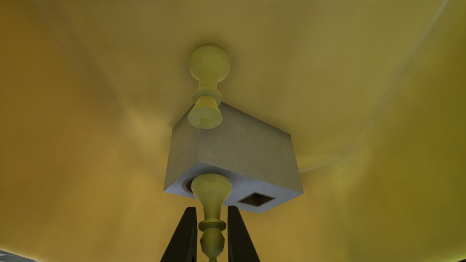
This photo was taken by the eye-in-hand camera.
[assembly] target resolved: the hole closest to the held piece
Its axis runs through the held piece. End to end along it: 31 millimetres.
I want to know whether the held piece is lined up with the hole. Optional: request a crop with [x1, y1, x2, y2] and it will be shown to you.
[140, 92, 310, 262]
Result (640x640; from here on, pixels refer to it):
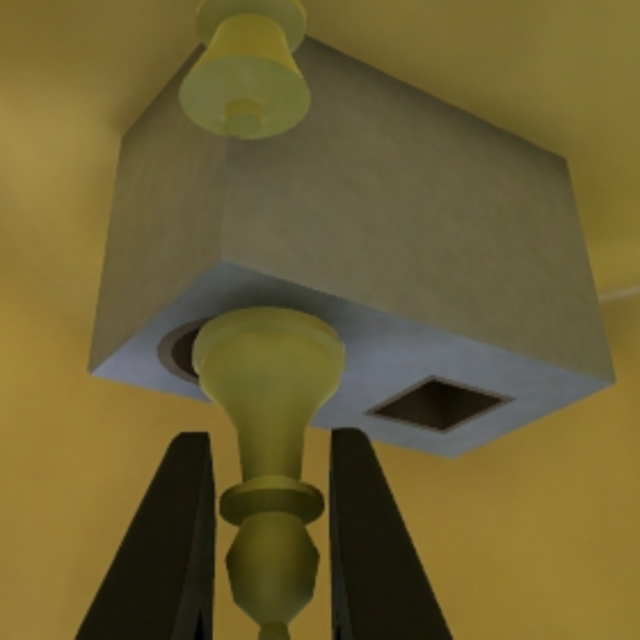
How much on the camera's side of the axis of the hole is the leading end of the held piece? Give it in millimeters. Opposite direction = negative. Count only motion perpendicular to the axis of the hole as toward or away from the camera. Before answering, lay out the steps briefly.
Leading end at [269, 347], hole at [251, 356]
Gap along the axis ≈ 2.7 mm
Pushed straight in, it lands at [270, 325]
Its miss has a component of 31.8 px toward the camera
Scale that way ≈ 3.89 px/mm
Offset = 31.8 / 3.89 = 8.2 mm
So: 8.2
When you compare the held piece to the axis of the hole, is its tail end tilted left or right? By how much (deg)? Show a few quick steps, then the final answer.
Leading end at [269, 347]
20 mm back along its center line: [267, 529]
If it were straight, that would be at [266, 538]
The difference has a component of 0.0 px right
At about 10.47 px/mm, that's 0.0 / 10.47 = 0.0 mm
Its tail end leans asin(0.0 / 20) = 0° that way
So: 0 degrees
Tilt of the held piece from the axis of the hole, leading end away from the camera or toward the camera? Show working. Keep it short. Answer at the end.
If it were straight, the held piece would be seen about 64° from end-on
It's seen about 57° from end-on
Its tail end leans 64 - 57 = 7° toward the camera, so its leading end points away from the camera
So: Away
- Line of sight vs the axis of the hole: 65 degrees
